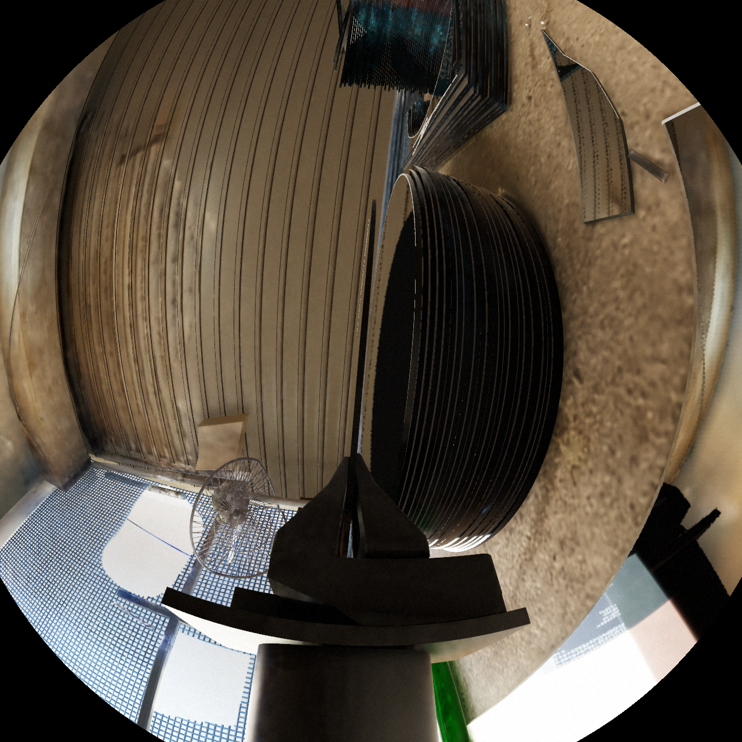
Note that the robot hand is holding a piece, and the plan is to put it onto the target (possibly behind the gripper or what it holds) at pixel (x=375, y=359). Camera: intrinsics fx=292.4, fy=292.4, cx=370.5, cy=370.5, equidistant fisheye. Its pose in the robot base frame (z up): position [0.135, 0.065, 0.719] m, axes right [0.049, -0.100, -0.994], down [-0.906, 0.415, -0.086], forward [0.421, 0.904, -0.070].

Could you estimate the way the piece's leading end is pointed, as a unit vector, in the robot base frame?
[0.00, -0.01, -1.00]

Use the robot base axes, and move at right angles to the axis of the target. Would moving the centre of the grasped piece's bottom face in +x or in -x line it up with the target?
+x

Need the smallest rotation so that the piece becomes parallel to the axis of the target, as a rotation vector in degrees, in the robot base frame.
[0, 0, 0]

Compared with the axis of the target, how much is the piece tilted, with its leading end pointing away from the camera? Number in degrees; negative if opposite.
0

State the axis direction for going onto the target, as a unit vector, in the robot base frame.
[0.00, 0.00, -1.00]

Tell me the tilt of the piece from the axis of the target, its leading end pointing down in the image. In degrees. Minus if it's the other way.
0

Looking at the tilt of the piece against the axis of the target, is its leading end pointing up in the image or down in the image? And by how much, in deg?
0°

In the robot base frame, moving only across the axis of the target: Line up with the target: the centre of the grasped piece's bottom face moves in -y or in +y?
-y
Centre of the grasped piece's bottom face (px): (355, 387)
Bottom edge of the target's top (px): (361, 521)
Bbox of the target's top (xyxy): [360, 173, 416, 547]
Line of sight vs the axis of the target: 85°
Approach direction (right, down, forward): [0.99, 0.09, 0.07]
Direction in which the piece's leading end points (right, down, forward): [0.99, 0.09, 0.06]
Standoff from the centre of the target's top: 0.0153 m
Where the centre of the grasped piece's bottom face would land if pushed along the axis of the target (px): (372, 388)
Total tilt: 0°
